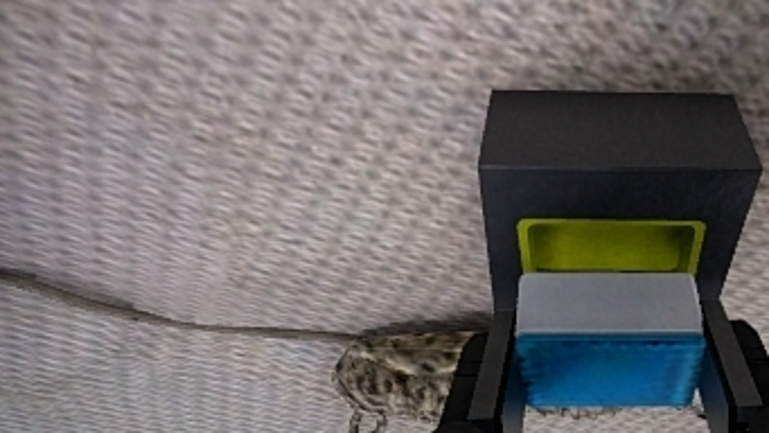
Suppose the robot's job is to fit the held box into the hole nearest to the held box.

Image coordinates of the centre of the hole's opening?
(610, 265)

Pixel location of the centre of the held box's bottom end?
(606, 307)

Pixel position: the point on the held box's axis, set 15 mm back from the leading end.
(609, 358)

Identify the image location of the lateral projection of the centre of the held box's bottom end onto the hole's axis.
(613, 313)

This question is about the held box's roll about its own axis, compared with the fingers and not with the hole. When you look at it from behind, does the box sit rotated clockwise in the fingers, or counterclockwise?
clockwise

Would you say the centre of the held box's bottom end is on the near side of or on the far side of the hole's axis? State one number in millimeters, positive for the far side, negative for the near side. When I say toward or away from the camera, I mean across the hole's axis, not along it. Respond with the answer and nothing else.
-3

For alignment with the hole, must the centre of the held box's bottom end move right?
Yes

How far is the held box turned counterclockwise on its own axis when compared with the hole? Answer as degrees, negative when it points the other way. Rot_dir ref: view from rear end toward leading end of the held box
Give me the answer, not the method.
0

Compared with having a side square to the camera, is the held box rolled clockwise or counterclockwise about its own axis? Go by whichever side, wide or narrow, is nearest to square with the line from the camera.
Clockwise

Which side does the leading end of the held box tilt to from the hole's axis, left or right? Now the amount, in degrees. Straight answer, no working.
0°
